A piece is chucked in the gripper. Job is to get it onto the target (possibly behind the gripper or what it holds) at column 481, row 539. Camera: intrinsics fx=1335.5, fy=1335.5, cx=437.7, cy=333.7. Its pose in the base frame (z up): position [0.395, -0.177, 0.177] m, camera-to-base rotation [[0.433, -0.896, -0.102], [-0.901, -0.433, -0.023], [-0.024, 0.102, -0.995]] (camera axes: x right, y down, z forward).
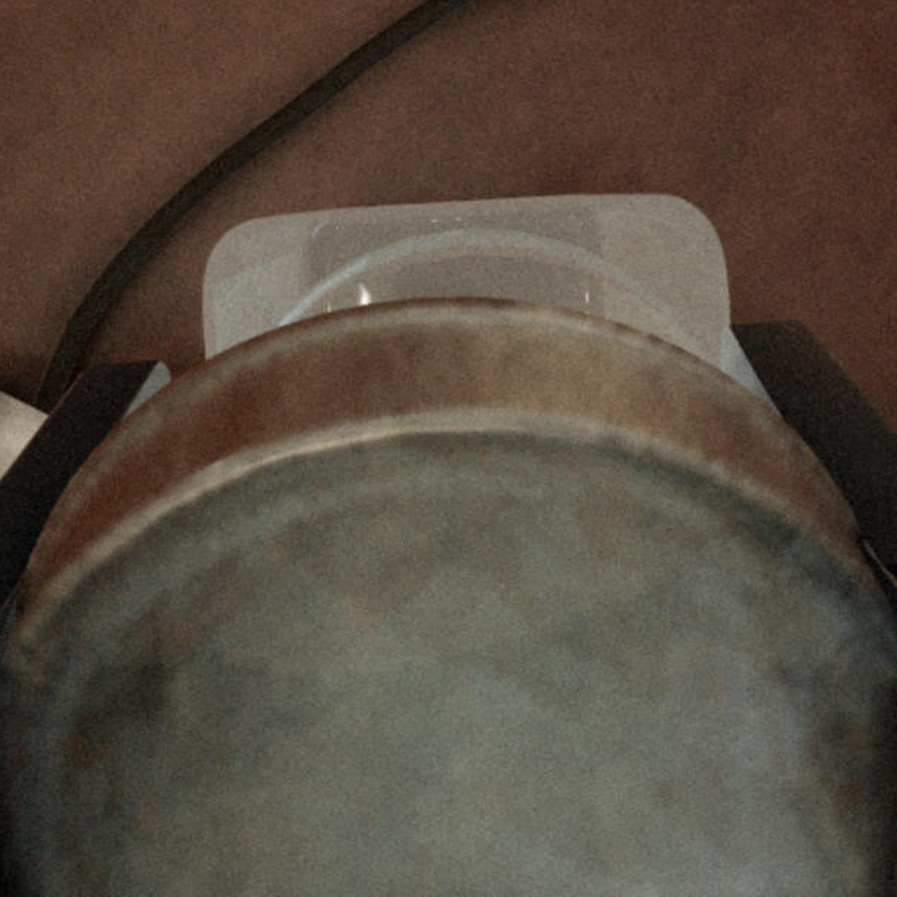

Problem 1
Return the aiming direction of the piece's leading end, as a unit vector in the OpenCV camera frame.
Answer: [-0.01, -0.43, 0.90]
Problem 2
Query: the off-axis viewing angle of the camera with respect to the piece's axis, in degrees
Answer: 40 deg
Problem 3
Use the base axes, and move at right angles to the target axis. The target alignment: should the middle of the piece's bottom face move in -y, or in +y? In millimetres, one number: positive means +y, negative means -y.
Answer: 0.1
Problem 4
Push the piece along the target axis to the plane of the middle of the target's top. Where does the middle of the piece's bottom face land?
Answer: (452, 600)
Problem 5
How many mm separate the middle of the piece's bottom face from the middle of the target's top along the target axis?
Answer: Unclear from nearly end-on: probably 7 to 18 mm. A look from the side would settle it.
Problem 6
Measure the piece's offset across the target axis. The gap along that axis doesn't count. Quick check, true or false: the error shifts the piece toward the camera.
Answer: False
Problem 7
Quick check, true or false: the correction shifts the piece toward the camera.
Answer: True
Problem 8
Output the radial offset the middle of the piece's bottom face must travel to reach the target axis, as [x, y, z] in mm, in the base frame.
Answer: [4.4, 0.1, 0.0]
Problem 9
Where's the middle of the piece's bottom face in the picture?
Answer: (448, 684)
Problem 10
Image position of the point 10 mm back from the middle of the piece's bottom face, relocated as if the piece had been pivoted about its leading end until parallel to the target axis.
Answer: (445, 764)
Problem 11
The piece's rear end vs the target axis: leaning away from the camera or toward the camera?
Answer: Away
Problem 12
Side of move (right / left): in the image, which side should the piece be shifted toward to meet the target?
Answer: Right
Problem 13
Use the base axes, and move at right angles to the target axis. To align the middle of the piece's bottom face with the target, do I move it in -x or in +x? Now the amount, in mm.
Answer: +x, 4.4 mm
